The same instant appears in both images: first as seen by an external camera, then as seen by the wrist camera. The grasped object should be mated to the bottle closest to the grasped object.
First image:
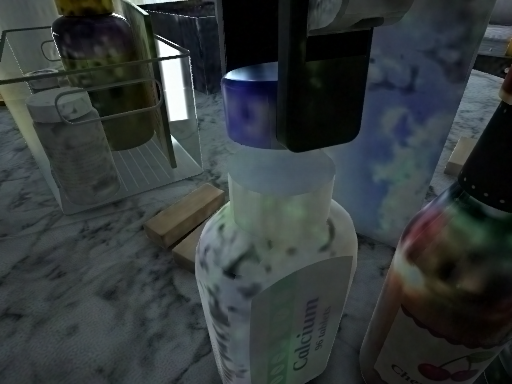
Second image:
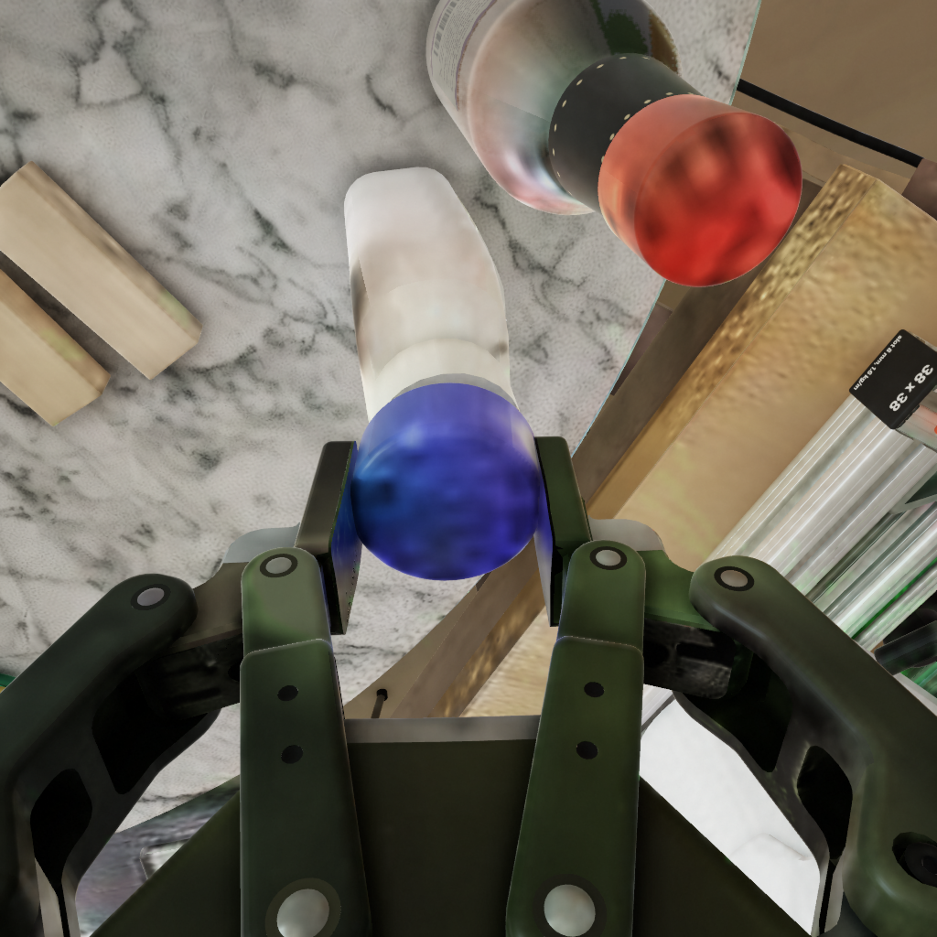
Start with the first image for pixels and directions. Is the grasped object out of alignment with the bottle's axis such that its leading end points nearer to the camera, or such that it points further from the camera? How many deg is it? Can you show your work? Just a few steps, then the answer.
If it were straight, the grasped object would be seen about 65° from end-on
It's seen about 72° from end-on
Its back end leans 72 - 65 = 7° further from the camera, so its leading end points nearer to the camera
So: 7° nearer
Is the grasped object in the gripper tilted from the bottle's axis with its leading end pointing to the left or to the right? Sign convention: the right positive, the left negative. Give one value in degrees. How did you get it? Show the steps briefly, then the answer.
Leading end at (288, 126)
10 mm back along its center line: (287, 95)
If it were straight, that would be at (290, 96)
The difference has a component of 2.5 px to the left
At about 3.32 px/mm, that's 2.5 / 3.32 = 0.8 mm
Its back end leans asin(0.8 / 10) = 5° that way, so its leading end points to the right
So: 5
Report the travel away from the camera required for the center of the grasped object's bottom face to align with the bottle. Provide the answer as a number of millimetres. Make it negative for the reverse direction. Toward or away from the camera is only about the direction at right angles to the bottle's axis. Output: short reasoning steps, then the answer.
The first image: leading end at (288, 126), bottle at (280, 164)
The second image: leading end at (447, 462), bottle at (448, 442)
Let g be the gap along the axis, d the offset away from the first image's camera, and s the offset to the right in the first image
s ≈ 2.0 mm
In the first image it looks 12.0 mm out along the axis: 0.86 g + 0.52 d - 0.01 s = 12.0
In the second image it looks 4.1 mm out along the axis: 0.56 g - 0.51 d - 0.65 s = 4.1
Solving: g = 12.2 mm, d = 2.9 mm
So: -2.9
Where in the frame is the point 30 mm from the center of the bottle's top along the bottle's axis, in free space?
(284, 72)
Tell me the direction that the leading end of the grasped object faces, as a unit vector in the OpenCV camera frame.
[0.08, 0.87, 0.49]
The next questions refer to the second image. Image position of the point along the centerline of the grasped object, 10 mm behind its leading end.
(447, 490)
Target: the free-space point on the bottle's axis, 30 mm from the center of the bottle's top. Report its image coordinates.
(467, 524)
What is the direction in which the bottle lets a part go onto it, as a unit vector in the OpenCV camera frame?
[-0.15, -0.57, 0.81]
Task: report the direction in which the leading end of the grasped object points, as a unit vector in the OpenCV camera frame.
[-0.02, -0.59, 0.81]
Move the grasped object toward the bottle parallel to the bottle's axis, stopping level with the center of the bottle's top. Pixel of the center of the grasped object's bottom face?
(440, 431)
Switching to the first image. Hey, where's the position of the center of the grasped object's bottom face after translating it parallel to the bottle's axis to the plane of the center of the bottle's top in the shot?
(286, 160)
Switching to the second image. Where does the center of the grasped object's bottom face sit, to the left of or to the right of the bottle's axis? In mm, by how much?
1.0 mm left
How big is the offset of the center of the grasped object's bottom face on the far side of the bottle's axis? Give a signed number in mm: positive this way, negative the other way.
-3.3
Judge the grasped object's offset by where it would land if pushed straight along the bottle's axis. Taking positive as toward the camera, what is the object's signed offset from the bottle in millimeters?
+3.3 mm
